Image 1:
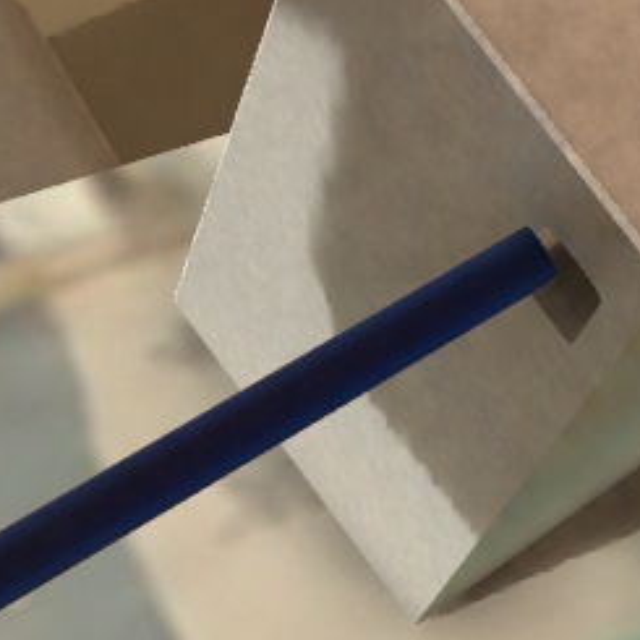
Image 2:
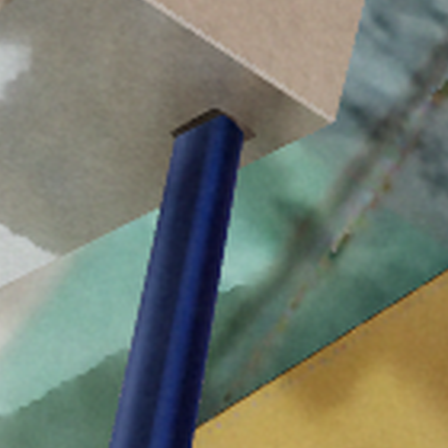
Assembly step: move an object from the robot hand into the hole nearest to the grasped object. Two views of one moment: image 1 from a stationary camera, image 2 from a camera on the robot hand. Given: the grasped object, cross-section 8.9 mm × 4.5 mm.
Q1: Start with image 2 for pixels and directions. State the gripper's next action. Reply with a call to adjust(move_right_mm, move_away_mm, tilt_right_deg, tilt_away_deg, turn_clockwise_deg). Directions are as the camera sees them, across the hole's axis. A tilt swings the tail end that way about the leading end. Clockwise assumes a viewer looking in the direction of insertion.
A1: adjust(0.3, 4.5, -5, 12, -11)

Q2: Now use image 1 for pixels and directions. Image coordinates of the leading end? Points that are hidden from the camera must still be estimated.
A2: [518, 265]

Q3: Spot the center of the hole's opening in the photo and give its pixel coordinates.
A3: [558, 285]

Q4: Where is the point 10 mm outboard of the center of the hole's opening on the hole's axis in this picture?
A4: [453, 357]

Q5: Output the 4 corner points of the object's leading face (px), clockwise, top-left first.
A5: [474, 255], [531, 221], [563, 275], [504, 308]

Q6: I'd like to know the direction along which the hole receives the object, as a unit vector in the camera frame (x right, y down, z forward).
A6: [0.79, -0.53, 0.31]

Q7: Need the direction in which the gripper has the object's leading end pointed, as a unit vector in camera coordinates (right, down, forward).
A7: [0.75, -0.44, 0.50]

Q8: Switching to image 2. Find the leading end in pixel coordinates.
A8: [210, 135]

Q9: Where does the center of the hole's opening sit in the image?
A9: [213, 133]

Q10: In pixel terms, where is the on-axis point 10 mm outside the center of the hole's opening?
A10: [193, 198]

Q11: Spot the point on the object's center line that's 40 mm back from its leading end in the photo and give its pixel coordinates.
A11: [158, 406]

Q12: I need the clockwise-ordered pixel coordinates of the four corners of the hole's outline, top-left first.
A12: [167, 133], [216, 105], [260, 134], [209, 160]

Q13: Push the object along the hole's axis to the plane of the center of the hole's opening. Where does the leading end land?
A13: [216, 115]

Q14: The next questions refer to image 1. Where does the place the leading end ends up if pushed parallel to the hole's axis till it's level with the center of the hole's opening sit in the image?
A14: [550, 243]
